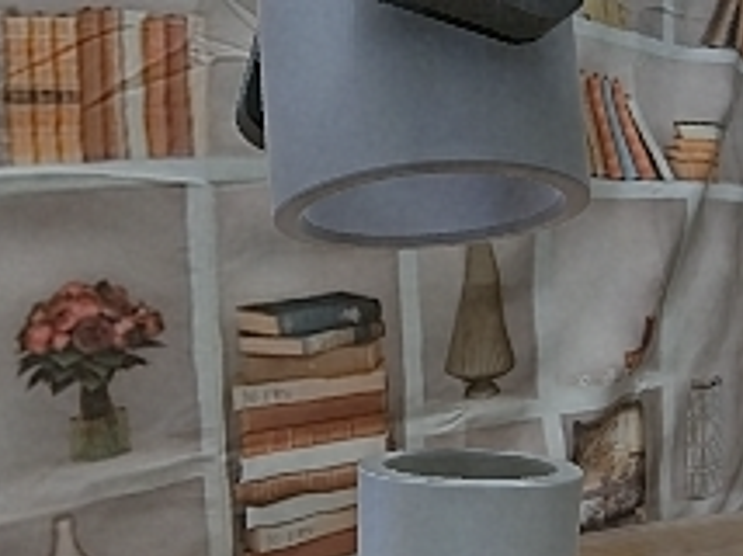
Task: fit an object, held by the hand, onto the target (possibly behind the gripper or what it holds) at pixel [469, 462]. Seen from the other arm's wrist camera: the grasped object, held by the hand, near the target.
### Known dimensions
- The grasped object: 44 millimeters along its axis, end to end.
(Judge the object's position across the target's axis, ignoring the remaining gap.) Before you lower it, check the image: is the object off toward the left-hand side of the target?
Yes
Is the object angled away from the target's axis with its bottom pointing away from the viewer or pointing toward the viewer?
toward
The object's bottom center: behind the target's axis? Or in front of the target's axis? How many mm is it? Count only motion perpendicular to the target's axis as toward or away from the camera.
Can't tell exactly from this view: somewhere between 9.0 mm in front and 3.0 mm behind. A closer look or another angle would help.
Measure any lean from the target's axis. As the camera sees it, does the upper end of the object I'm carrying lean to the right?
No
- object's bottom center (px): (432, 213)
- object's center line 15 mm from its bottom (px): (421, 92)
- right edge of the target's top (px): (583, 467)
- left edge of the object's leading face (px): (274, 231)
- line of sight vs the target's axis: 81 degrees
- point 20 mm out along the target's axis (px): (473, 297)
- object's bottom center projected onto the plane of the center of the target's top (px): (429, 471)
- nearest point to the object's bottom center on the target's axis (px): (475, 219)
